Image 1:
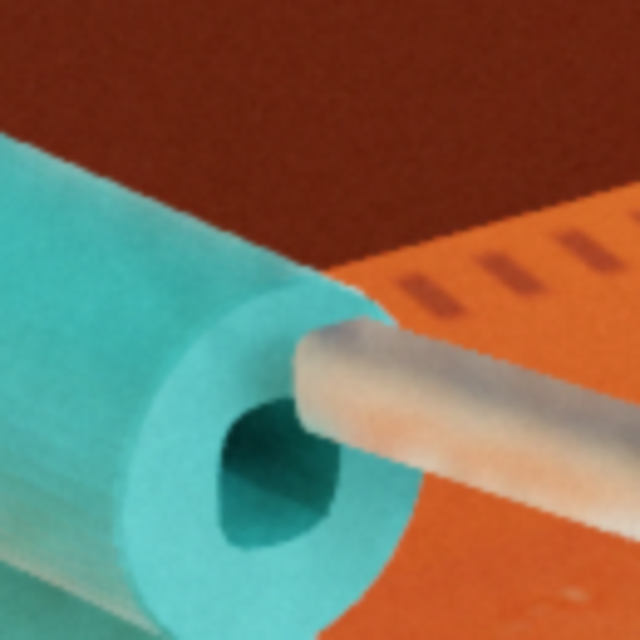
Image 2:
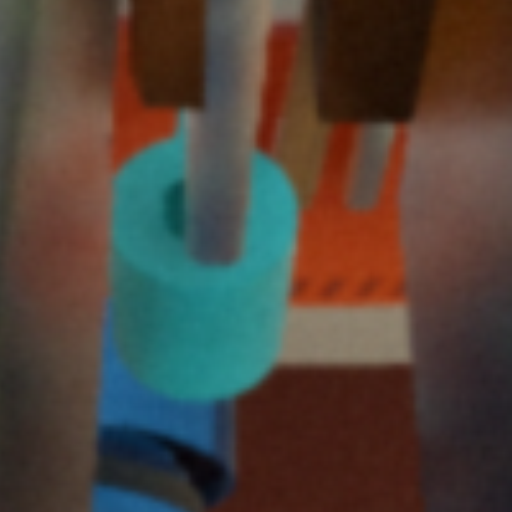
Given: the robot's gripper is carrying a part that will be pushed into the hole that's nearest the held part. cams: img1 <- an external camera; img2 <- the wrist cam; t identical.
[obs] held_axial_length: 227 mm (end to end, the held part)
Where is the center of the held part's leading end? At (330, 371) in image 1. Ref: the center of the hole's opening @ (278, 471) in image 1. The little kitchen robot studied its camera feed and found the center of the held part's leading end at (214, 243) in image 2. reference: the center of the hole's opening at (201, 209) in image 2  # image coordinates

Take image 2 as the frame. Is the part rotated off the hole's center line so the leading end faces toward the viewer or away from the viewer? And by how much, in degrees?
away, 4.8°
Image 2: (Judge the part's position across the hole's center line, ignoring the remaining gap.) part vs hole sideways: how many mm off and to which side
1.3 mm, right
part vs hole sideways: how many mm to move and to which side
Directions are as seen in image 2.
1.3 mm, left
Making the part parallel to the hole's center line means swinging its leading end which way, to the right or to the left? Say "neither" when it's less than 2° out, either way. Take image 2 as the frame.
neither
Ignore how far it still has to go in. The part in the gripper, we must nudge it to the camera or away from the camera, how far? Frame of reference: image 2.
Away from the camera, 6.9 mm.
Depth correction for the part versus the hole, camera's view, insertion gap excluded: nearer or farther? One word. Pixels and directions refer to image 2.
farther
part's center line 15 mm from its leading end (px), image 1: (539, 440)
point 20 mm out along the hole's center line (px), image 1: (556, 599)
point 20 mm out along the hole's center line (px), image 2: (204, 97)
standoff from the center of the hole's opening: 5.4 mm
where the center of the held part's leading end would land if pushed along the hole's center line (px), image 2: (213, 269)
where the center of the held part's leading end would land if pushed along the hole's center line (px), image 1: (256, 338)
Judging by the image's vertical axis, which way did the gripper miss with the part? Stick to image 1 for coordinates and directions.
Up
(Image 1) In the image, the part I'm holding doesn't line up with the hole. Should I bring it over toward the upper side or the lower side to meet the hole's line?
lower
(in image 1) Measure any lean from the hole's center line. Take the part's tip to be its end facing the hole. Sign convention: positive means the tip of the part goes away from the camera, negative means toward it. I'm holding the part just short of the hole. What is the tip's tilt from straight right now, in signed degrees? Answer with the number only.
2.9
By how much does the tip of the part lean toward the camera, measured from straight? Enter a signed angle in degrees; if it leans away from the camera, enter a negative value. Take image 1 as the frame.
-2.9°
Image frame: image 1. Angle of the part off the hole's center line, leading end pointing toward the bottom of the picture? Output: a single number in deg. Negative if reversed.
3.8
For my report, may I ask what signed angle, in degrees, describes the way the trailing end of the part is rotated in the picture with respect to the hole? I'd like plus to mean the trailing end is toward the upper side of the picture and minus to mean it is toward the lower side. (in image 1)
+3.8°
